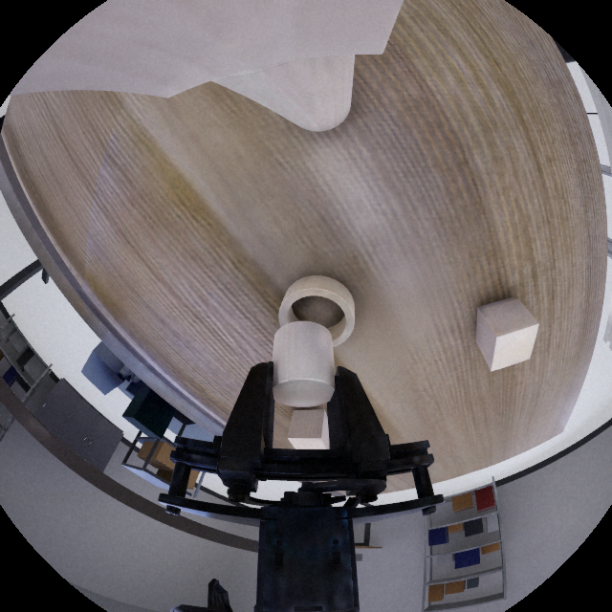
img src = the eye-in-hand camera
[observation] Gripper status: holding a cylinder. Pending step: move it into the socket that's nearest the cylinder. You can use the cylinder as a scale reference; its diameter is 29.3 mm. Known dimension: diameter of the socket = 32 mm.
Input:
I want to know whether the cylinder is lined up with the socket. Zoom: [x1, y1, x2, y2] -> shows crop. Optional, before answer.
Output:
[210, 290, 360, 440]
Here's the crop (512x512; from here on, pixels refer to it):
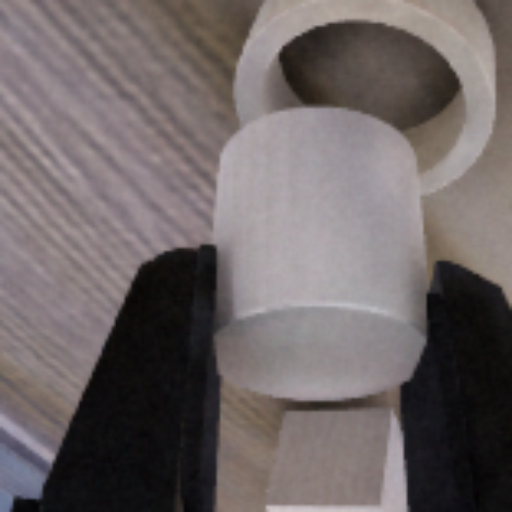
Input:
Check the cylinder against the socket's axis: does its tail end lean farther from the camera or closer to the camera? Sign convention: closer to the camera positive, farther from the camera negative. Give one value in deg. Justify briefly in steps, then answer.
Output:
If it were straight, the cylinder would be seen about 43° from end-on
It's seen about 52° from end-on
Its tail end leans 52 - 43 = 9° farther from the camera, so its leading end points closer to the camera
Answer: -9
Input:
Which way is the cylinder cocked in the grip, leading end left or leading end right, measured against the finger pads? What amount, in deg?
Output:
0 degrees
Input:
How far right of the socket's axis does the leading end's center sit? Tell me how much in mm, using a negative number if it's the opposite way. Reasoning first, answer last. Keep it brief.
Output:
Leading end at (318, 171), socket at (362, 110)
Gap along the axis ≈ 13.2 mm
Pushed straight in, it lands at (330, 117)
Its miss has a component of 29.1 px left
Scale that way ≈ 6.3 px/mm
Offset = 29.1 / 6.3 = 4.6 mm
Answer: -4.6
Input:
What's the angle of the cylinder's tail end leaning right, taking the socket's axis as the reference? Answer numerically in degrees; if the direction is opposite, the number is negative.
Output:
10
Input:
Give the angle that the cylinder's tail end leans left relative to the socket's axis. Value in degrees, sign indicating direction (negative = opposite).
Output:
-10
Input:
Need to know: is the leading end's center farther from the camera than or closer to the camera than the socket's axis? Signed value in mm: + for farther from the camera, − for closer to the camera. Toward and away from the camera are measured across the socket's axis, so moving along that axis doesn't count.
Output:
2.7
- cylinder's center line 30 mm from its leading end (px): (318, 353)
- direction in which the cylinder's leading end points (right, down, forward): [-0.01, -0.70, 0.72]
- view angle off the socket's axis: 38 degrees
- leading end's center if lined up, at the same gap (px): (351, 164)
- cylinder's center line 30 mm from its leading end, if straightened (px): (280, 329)
